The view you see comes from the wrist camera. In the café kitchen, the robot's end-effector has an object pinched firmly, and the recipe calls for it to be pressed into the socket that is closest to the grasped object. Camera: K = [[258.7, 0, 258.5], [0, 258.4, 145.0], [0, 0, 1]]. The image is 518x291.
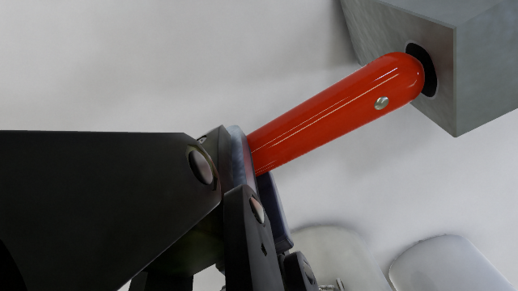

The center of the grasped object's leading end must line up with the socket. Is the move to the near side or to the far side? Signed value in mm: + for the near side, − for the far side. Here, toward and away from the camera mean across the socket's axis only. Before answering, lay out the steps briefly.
Leading end at [419, 67], socket at [420, 71]
Gap along the axis ≈ 1.1 mm
Pushed straight in, it lands at [423, 65]
Its miss has a component of 4.9 px to the near side
Scale that way ≈ 1.6 px/mm
Offset = 4.9 / 1.6 = 3.1 mm
Final answer: -3.1
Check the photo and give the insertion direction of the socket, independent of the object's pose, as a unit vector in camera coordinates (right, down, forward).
[0.86, -0.47, -0.17]
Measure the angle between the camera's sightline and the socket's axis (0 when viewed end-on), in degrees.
65 degrees
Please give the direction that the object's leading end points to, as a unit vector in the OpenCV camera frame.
[0.87, -0.46, -0.18]
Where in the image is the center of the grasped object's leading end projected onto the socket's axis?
[417, 72]
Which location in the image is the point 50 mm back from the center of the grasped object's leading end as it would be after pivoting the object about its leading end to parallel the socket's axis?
[280, 142]
